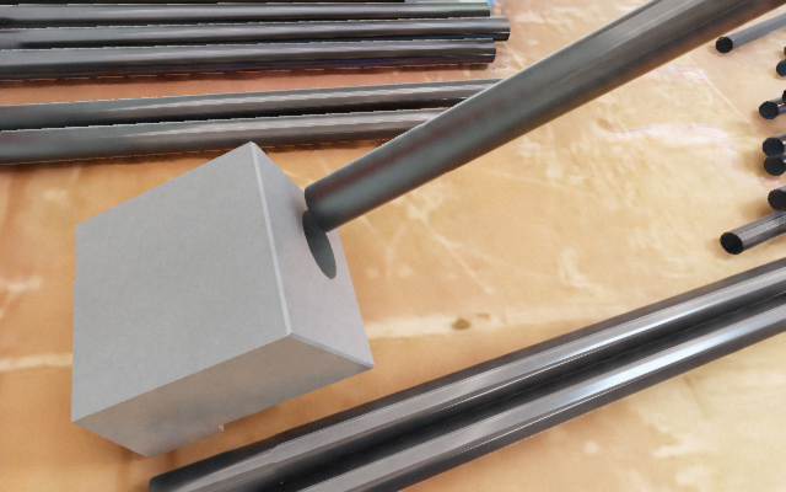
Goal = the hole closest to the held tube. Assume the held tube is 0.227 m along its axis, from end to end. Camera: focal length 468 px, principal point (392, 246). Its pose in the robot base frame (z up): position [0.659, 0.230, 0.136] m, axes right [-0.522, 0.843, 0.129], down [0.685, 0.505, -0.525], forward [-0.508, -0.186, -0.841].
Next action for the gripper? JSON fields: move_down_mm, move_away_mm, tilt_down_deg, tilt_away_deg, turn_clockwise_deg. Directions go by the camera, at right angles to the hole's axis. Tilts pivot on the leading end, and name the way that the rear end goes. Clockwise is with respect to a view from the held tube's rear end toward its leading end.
{"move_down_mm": 7.3, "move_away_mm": 4.9, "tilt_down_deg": 3, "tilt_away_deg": 6, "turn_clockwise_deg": 0}

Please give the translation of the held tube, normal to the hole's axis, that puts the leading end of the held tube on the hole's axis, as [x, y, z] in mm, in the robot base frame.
[-0.5, 4.8, -7.3]

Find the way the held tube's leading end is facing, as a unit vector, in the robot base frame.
[0.60, -0.58, -0.55]

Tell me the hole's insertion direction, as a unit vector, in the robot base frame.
[0.66, -0.61, -0.45]
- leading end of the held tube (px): (318, 209)
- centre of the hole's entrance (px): (320, 244)
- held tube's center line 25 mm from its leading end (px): (421, 155)
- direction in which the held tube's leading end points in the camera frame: [-0.87, 0.41, 0.26]
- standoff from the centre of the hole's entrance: 0.0044 m
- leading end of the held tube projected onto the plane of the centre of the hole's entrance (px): (300, 216)
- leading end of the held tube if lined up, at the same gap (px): (337, 237)
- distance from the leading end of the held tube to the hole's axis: 0.0088 m
